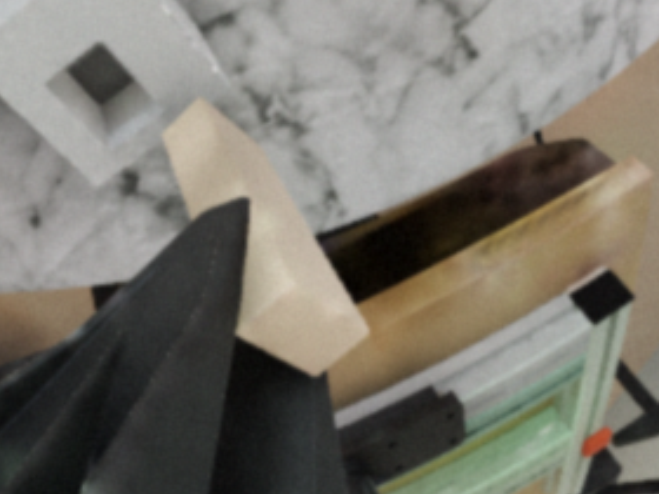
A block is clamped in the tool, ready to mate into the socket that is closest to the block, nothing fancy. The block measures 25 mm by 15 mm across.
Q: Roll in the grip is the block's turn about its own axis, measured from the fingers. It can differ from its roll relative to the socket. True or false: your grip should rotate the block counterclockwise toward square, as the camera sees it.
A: False
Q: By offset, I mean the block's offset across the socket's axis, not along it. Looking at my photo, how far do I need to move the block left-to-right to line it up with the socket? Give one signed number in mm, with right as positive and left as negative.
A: -24 mm
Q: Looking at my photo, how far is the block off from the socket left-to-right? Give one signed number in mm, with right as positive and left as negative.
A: +24 mm
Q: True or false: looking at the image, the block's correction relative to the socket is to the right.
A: False
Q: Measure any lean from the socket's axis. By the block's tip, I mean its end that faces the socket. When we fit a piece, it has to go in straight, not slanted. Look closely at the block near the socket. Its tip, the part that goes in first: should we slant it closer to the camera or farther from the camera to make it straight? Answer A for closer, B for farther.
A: A
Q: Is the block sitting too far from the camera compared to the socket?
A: Yes
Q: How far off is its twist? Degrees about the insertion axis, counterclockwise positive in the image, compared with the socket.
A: +9
